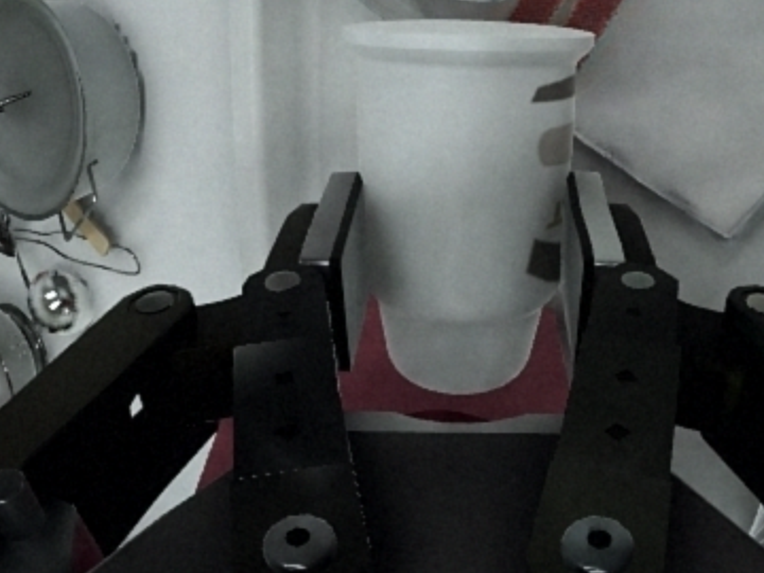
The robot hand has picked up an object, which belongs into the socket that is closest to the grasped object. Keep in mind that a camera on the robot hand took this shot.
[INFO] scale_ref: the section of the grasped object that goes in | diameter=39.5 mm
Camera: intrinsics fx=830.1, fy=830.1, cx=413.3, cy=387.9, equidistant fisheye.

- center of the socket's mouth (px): (465, 467)
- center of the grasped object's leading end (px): (457, 372)
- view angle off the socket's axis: 52°
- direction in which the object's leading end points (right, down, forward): [-0.01, 0.88, 0.48]
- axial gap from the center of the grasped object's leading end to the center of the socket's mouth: 25.8 mm
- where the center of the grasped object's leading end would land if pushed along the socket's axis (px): (428, 463)
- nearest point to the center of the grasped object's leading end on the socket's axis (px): (497, 377)
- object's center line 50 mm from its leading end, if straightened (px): (528, 151)
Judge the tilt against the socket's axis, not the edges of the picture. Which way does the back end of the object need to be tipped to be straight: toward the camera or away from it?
The back end needs to be tipped toward the camera.
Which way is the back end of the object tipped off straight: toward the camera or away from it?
The back end is tipped away from the camera.
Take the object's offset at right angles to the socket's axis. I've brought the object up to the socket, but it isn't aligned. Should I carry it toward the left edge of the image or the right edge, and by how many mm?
The right edge, 8.3 mm
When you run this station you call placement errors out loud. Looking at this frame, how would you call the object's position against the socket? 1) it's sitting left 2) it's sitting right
1
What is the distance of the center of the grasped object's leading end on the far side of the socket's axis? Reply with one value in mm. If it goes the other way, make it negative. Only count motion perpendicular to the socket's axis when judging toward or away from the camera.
-3.2
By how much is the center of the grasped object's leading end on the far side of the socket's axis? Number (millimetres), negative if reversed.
-3.2
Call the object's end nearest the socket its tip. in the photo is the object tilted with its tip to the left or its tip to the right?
right
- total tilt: 15°
